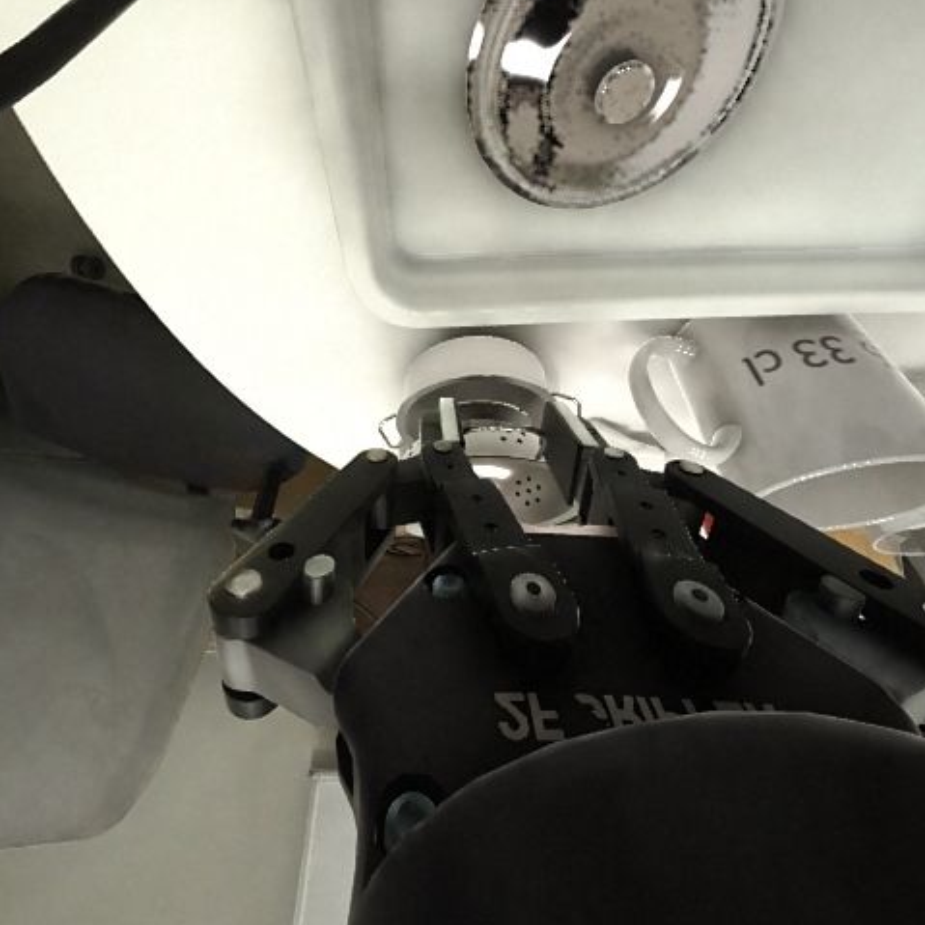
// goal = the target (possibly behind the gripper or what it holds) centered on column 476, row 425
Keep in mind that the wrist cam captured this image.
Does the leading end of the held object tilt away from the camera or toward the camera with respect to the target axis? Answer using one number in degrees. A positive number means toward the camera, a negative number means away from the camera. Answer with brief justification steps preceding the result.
If it were straight, the held object would be seen about 59° from end-on
It's seen about 61° from end-on
Its rear end leans 61 - 59 = 2° away from the camera, so its leading end points toward the camera
Answer: +2
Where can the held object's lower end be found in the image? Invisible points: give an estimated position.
(477, 429)
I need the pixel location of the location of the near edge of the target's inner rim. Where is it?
(473, 381)
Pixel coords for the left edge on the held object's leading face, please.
(425, 431)
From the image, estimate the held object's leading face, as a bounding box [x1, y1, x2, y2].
[425, 400, 531, 452]
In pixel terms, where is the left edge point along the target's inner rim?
(404, 429)
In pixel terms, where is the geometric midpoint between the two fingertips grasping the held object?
(497, 422)
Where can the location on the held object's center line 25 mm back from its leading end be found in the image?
(480, 473)
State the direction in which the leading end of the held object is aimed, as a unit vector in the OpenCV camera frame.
[0.04, -0.80, 0.60]
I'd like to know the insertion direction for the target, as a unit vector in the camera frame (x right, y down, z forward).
[0.03, -0.78, 0.63]
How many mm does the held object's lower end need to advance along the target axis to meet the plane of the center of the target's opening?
19.2 mm
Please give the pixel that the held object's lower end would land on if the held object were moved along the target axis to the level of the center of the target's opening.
(475, 399)
